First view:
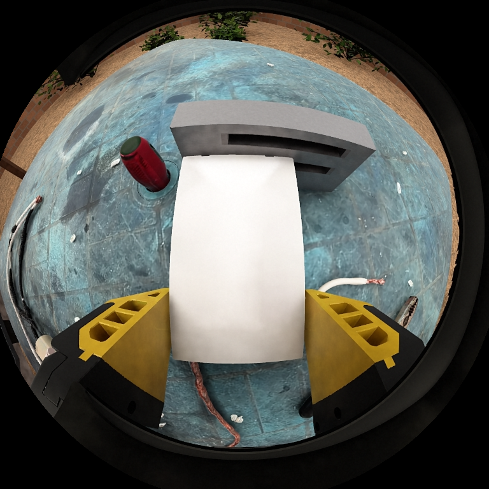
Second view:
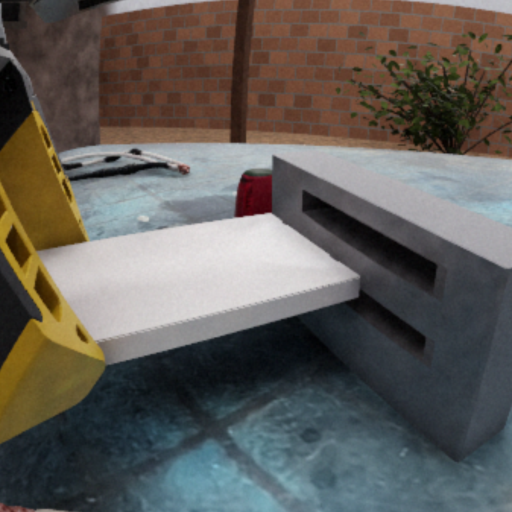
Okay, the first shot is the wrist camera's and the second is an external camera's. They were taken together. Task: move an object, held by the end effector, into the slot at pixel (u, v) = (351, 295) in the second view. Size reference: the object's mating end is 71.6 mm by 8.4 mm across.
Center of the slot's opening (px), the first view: (281, 165)
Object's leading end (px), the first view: (237, 157)
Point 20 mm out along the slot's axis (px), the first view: (284, 189)
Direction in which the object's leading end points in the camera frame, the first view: [-0.01, -0.98, 0.20]
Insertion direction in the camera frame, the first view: [0.01, -0.98, 0.17]
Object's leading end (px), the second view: (308, 248)
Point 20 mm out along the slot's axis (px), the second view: (300, 311)
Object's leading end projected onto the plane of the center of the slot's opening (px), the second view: (308, 248)
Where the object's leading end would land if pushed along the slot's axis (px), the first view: (237, 157)
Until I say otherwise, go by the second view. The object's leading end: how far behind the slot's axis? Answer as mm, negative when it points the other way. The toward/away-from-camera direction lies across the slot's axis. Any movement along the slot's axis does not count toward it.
23.2
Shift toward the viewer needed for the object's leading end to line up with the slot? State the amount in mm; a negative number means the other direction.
23.2
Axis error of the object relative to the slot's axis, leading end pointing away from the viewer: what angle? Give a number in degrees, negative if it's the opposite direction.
1.5
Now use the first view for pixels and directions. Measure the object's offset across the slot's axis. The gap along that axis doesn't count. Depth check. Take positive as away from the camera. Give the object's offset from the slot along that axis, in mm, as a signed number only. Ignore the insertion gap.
-10.2
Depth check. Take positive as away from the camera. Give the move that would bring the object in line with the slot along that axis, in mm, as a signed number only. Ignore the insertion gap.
+10.2
